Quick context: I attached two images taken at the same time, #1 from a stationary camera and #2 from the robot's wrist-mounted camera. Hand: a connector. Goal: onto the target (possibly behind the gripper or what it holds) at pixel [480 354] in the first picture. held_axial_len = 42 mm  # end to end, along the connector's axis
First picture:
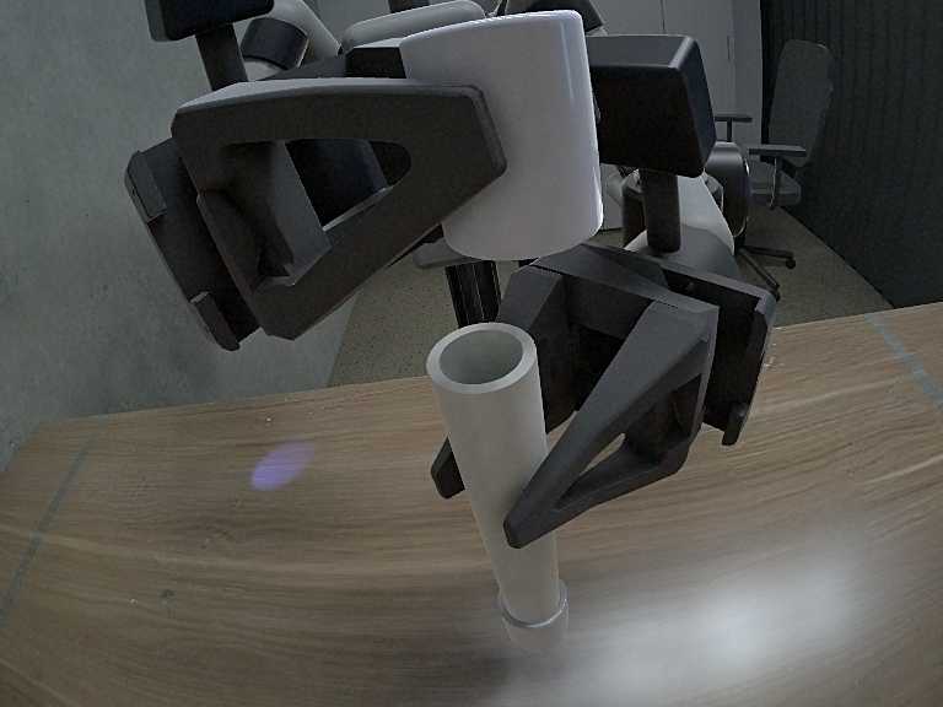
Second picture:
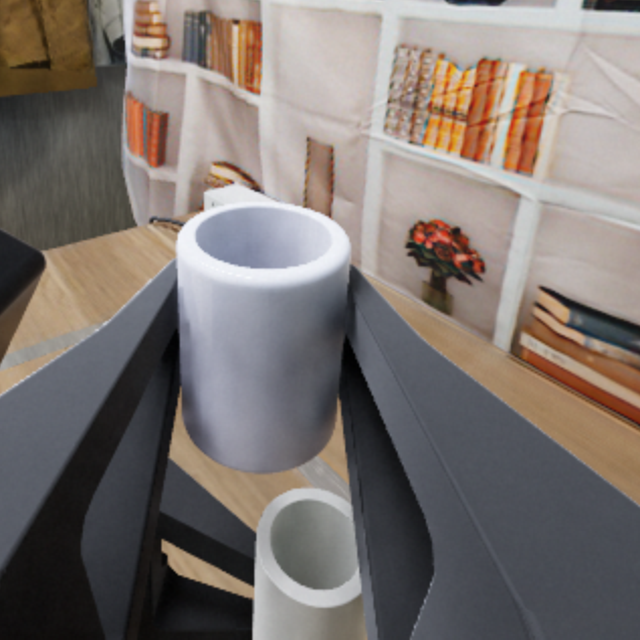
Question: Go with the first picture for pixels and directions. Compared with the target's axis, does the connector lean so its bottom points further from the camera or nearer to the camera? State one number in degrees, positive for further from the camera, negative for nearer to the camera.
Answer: -1
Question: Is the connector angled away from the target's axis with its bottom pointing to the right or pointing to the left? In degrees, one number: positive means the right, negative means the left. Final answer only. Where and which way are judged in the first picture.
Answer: 1
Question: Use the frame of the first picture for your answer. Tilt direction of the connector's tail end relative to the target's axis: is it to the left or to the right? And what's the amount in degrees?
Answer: left, 1°
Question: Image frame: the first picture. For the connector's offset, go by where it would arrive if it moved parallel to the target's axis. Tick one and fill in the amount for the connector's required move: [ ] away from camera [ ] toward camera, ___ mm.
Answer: Toward camera, 5 mm
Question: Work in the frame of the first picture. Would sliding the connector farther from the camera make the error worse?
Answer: Yes
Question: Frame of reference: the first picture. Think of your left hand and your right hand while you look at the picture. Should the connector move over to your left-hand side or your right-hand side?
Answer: It should move over to the left-hand side.
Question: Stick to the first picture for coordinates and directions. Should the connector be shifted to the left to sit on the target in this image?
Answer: Yes
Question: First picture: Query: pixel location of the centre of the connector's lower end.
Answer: [523, 225]
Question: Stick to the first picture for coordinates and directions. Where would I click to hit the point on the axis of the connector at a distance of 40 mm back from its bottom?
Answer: [490, 32]
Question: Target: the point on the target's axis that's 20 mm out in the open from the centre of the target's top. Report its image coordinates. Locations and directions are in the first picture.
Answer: [464, 280]
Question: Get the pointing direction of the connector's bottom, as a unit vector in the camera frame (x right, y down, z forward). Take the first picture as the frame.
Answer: [0.19, 0.78, 0.60]
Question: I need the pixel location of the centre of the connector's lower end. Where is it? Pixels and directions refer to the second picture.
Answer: [258, 408]
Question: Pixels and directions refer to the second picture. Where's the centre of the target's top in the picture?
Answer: [315, 540]
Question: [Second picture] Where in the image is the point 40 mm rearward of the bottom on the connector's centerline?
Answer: [263, 243]
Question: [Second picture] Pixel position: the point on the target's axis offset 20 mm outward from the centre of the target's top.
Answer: [320, 469]
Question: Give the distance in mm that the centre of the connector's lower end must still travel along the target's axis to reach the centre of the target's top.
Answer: 28 mm
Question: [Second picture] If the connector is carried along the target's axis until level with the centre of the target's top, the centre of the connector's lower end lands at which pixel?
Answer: [255, 505]
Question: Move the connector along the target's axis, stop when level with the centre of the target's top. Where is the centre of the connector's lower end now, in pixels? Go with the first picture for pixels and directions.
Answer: [537, 331]
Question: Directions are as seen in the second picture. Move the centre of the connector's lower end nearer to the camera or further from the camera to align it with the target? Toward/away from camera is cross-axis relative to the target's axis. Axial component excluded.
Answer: nearer
